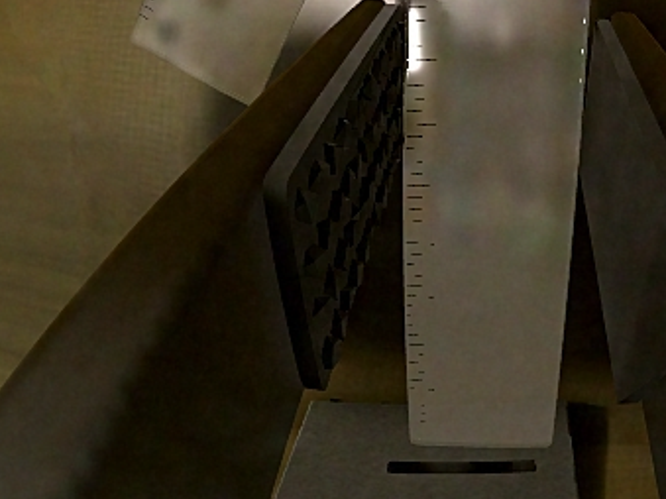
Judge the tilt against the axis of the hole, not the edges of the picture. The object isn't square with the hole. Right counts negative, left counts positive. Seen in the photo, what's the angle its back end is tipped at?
-6°

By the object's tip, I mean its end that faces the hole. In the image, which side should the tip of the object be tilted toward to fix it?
Right

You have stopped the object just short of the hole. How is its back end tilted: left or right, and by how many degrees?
Right, 6°

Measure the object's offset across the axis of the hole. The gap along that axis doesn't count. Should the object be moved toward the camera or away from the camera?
toward the camera

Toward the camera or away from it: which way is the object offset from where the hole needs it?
Away

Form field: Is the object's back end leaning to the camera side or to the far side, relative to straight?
The back end leans 3° to the far side.

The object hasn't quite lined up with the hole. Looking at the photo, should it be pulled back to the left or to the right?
It should be pulled back to the left.

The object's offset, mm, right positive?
4 mm

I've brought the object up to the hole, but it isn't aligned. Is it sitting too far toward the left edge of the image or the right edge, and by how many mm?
The right edge, 4 mm
